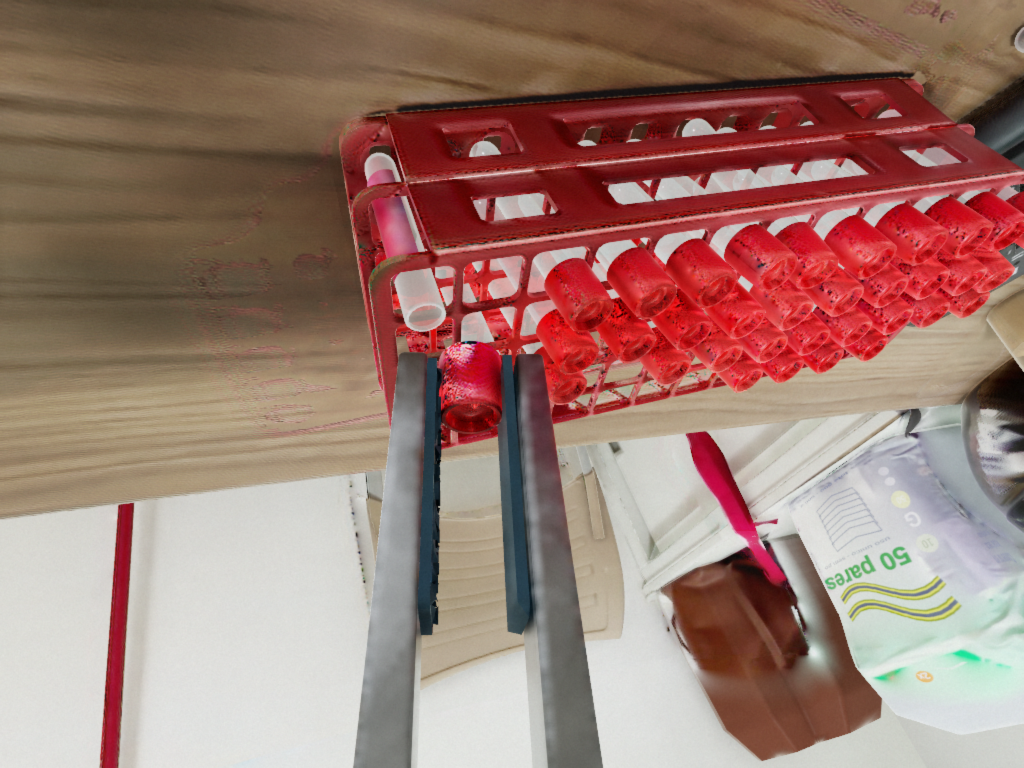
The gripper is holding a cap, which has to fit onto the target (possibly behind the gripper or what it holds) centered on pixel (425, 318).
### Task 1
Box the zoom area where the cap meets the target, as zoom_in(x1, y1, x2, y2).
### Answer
zoom_in(310, 180, 600, 470)
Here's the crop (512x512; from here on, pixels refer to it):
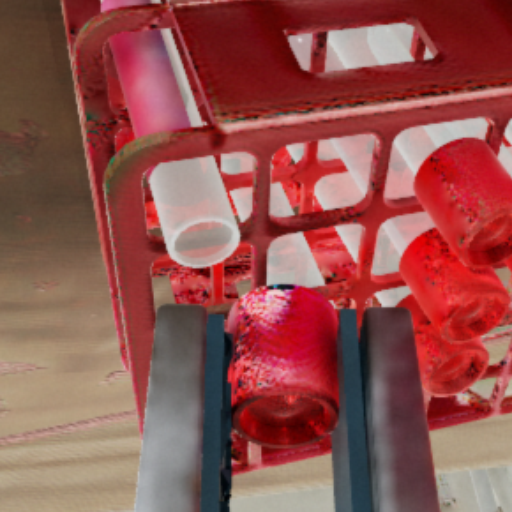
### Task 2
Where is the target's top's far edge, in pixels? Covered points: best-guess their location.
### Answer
(212, 266)
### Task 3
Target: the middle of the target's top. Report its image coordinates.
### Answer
(204, 243)
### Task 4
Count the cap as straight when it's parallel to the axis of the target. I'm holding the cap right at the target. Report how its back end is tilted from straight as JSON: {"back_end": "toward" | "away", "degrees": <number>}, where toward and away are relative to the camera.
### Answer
{"back_end": "toward", "degrees": 4}
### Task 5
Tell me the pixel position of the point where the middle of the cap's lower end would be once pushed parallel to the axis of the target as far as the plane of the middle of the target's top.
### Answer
(239, 191)
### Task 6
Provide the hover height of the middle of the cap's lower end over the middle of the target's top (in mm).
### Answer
24.3
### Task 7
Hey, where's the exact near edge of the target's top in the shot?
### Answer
(195, 219)
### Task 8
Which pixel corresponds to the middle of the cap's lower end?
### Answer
(283, 318)
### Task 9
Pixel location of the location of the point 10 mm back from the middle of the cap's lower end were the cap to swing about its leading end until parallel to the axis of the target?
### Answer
(303, 378)
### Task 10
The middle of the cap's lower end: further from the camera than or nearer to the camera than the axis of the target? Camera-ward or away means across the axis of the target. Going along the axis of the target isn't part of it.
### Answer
Nearer
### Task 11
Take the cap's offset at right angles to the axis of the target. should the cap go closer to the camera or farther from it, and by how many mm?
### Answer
farther from the camera, 8.6 mm
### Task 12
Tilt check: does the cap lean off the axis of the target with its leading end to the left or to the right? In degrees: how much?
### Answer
14° right
